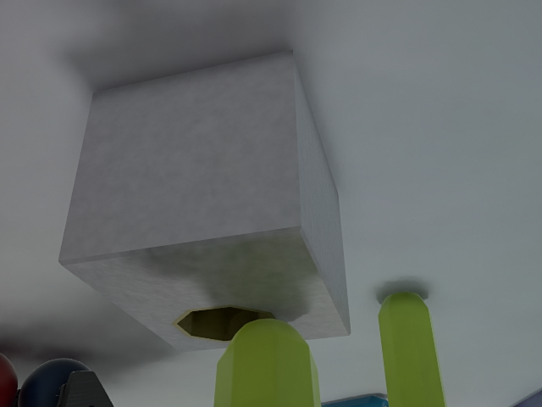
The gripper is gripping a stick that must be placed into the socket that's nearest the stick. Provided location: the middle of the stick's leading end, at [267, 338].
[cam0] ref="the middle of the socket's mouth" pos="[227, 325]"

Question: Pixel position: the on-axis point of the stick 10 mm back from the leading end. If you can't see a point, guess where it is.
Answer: [267, 379]

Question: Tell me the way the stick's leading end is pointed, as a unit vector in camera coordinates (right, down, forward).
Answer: [-0.01, -0.59, 0.81]

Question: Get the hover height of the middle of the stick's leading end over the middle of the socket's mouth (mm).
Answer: 4.2

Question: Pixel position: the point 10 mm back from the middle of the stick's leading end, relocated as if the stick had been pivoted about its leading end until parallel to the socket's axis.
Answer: [267, 388]

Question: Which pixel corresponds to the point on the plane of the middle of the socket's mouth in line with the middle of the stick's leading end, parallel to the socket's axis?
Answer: [267, 319]

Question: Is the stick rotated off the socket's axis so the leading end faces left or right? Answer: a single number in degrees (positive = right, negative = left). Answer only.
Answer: 1

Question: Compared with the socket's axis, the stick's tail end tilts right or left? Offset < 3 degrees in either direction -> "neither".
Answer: neither

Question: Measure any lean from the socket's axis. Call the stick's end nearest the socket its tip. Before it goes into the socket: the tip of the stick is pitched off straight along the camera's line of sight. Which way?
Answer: Away from the lens

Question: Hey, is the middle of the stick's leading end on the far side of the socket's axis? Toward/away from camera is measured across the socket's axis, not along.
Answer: No

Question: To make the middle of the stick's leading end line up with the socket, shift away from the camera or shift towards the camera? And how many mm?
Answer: 3.8 mm away

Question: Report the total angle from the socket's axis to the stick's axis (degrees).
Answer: 22
